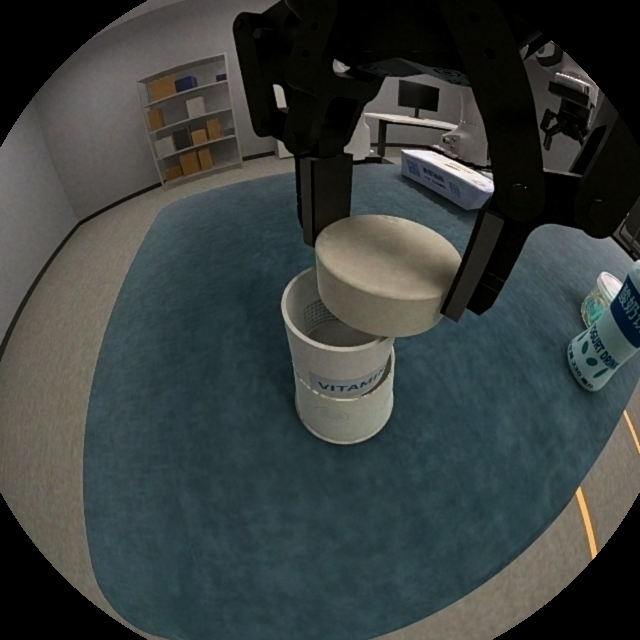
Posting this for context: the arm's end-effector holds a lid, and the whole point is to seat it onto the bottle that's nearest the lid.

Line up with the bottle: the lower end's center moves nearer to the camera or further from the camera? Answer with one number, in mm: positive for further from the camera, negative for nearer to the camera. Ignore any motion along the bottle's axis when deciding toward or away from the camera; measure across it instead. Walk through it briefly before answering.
Lower end at [383, 285], bottle at [342, 298]
Gap along the axis ≈ 3.0 mm
Pushed straight on, it lands at [382, 291]
Its miss has a component of 13.1 px further from the camera
Scale that way ≈ 1.75 px/mm
Offset = 13.1 / 1.75 = 7.5 mm
Final answer: -7.5
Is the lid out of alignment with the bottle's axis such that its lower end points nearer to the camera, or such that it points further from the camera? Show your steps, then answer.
If it were straight, the lid would be seen about 48° from end-on
It's seen about 51° from end-on
Its back end leans 51 - 48 = 3° further from the camera, so its lower end points nearer to the camera
Final answer: nearer
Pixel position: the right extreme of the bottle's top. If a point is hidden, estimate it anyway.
[404, 307]
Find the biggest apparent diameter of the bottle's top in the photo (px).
122
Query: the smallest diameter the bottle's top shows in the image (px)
90
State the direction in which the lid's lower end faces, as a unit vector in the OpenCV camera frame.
[0.01, 0.67, 0.74]
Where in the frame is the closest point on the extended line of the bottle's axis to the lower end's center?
[343, 293]
